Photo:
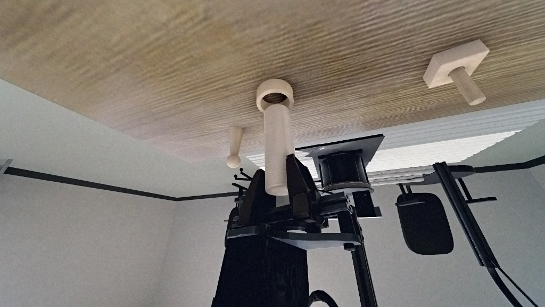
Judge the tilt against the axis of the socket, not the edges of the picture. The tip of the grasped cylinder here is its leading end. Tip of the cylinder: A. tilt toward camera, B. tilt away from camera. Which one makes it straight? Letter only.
A

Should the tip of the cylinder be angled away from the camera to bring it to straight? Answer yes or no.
no

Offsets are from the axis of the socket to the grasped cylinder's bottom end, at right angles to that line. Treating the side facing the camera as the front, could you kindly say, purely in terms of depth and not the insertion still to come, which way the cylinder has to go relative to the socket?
Toward the front

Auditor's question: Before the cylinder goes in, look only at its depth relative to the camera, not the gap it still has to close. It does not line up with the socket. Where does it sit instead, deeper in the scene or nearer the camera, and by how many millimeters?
Deeper in the scene, 10.4 mm
